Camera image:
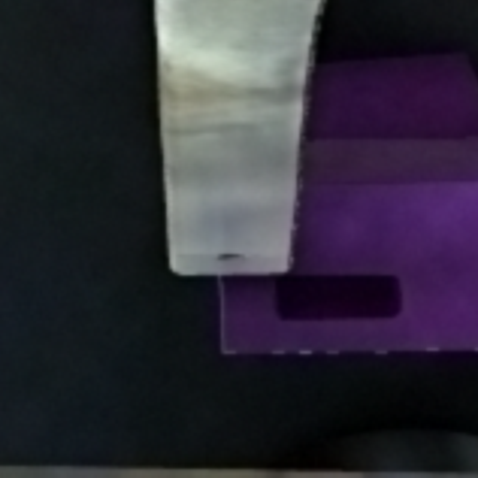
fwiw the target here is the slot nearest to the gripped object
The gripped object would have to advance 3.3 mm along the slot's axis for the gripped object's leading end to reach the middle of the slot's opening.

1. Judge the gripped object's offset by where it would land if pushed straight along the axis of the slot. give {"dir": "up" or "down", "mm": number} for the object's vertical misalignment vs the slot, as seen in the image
{"dir": "up", "mm": 8}
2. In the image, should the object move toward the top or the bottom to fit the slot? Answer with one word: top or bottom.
bottom
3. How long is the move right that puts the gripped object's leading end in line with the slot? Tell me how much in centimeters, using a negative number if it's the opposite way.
2.1
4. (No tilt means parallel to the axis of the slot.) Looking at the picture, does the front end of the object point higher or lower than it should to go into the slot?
lower
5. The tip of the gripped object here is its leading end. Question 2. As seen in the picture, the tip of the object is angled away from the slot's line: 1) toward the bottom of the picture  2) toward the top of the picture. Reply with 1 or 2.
1
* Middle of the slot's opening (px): [337, 297]
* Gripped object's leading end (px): [229, 258]
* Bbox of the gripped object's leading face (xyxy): [171, 241, 288, 275]
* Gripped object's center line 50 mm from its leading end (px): [234, 201]
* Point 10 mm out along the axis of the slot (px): [341, 311]
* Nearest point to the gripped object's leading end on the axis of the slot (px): [338, 302]
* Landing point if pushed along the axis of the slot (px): [229, 253]
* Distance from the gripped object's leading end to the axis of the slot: 2.3 cm
